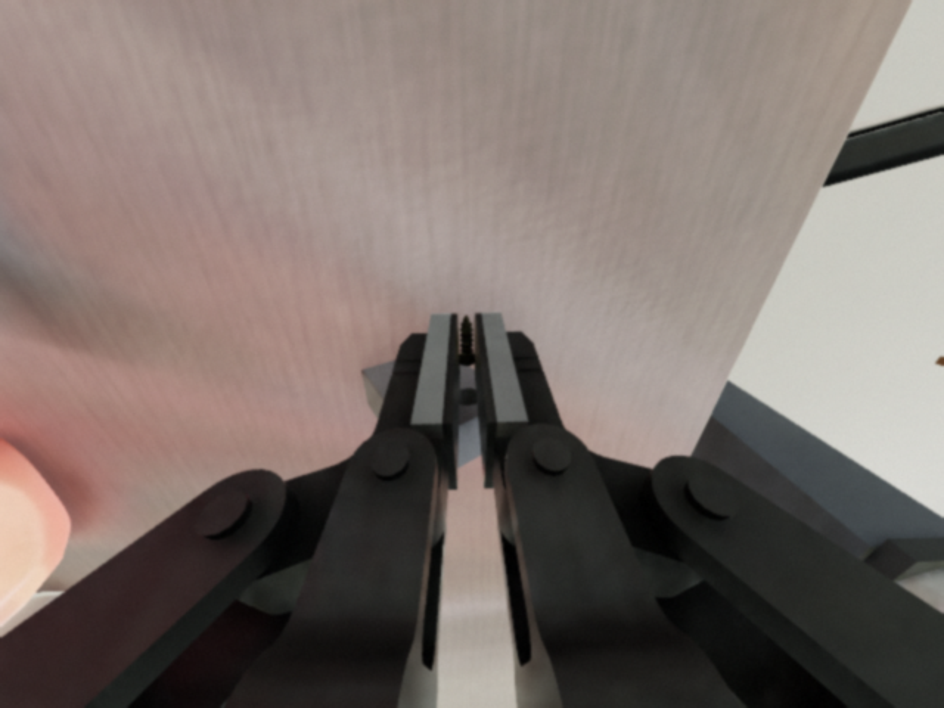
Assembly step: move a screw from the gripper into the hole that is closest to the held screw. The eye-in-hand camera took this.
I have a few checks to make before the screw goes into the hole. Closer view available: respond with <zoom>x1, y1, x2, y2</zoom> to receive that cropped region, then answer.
<zoom>380, 280, 550, 450</zoom>
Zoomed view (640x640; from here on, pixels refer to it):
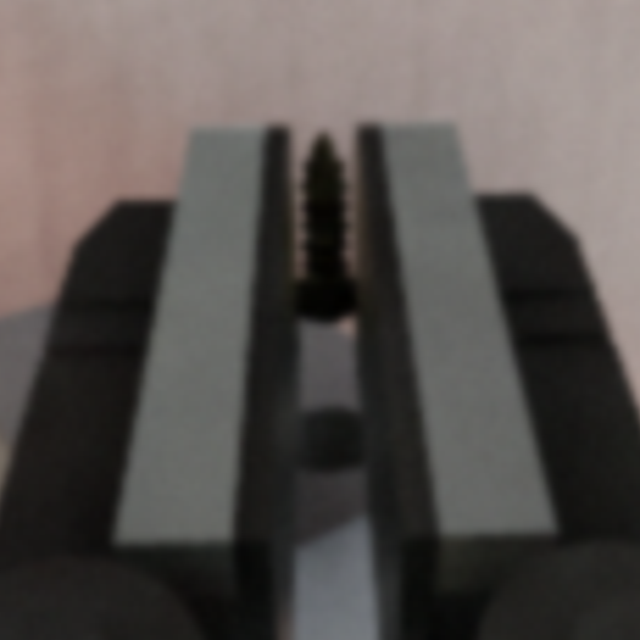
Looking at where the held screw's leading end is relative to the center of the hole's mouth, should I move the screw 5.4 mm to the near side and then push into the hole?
No. That move goes the wrong way. Swing the screw's back end 4 degrees to the far side, pivoting on its leading end. Shift the screw 5.4 mm to the far side. Then push it straight in.
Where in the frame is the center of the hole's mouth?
(329, 438)
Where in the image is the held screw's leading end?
(326, 308)
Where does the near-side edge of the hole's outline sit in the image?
(330, 472)
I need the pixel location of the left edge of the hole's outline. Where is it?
(273, 438)
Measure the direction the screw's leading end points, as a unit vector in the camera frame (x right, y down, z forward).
[0.01, 0.86, 0.51]
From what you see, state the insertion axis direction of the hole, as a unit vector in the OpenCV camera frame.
[0.00, 0.89, 0.45]
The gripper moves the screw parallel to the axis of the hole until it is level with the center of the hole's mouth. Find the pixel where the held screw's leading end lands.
(327, 476)
